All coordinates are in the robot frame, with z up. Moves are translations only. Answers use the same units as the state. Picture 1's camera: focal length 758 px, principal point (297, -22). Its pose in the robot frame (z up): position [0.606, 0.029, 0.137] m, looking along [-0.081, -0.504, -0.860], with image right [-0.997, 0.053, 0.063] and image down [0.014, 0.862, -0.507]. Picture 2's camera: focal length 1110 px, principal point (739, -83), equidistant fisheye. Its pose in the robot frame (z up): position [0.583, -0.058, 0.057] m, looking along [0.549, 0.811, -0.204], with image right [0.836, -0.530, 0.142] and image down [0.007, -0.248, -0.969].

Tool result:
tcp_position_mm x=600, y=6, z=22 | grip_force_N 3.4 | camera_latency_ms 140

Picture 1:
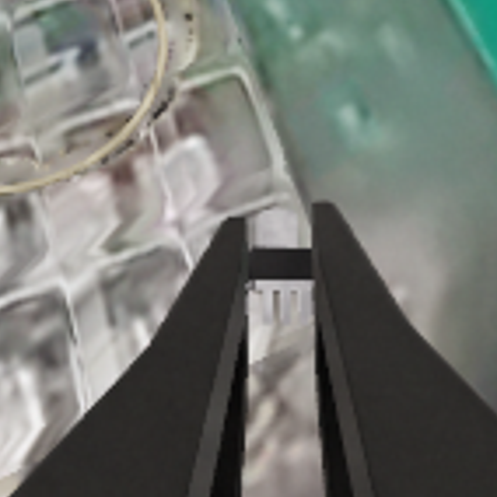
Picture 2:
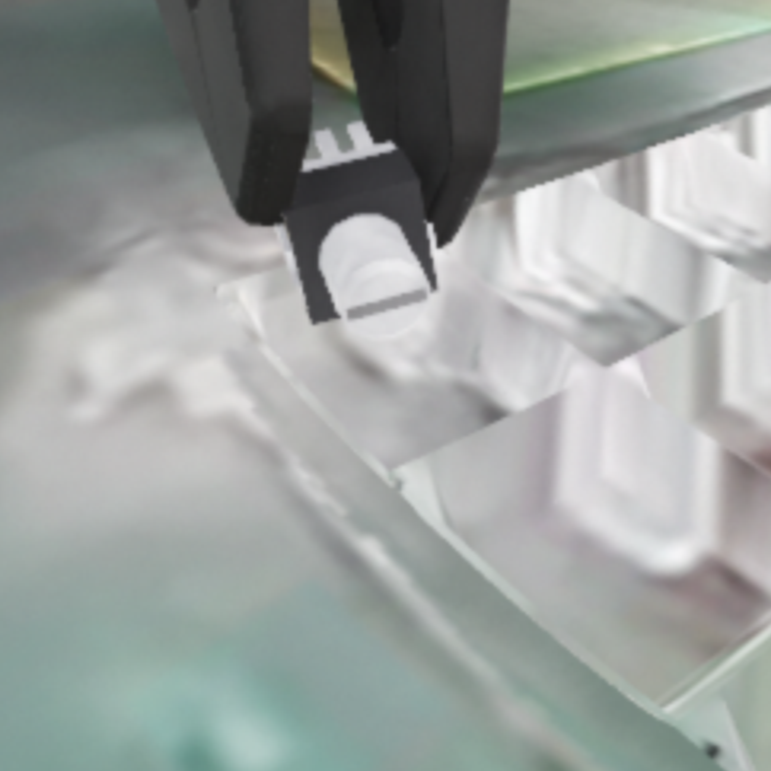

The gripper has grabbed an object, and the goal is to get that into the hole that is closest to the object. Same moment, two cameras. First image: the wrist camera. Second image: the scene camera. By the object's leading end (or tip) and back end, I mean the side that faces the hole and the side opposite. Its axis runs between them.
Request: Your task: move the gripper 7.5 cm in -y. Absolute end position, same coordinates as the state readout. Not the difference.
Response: x=600, y=-69, z=22
